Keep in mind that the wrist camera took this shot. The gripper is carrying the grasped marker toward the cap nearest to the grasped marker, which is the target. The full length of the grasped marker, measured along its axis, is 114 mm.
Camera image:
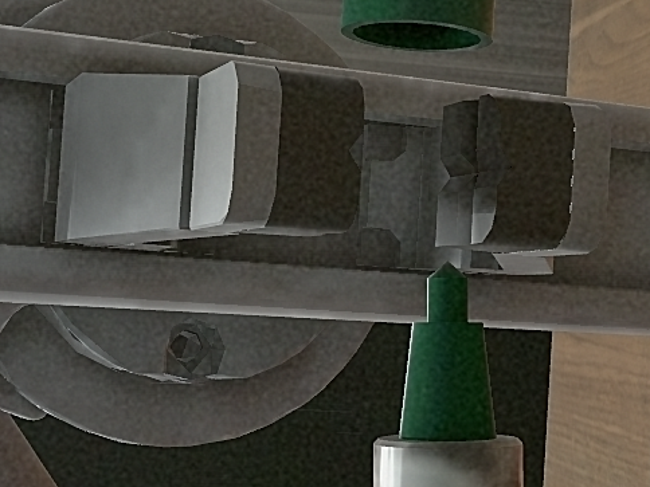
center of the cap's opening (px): (416, 36)
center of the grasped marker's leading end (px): (447, 260)
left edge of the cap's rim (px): (352, 32)
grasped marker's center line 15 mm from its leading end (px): (447, 393)
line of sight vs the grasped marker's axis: 87°
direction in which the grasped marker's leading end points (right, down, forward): [0.00, -1.00, 0.06]
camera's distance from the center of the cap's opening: 17.6 cm

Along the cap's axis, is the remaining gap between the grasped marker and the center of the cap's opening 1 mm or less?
no
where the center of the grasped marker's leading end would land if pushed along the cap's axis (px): (461, 35)
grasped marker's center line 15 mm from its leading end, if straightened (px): (439, 393)

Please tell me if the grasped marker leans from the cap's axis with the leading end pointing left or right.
left

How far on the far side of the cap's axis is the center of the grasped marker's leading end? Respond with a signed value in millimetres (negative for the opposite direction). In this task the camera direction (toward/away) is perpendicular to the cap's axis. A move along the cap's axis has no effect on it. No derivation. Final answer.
-2.0

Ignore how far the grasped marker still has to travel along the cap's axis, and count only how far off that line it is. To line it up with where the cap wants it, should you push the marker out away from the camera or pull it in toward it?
Push out
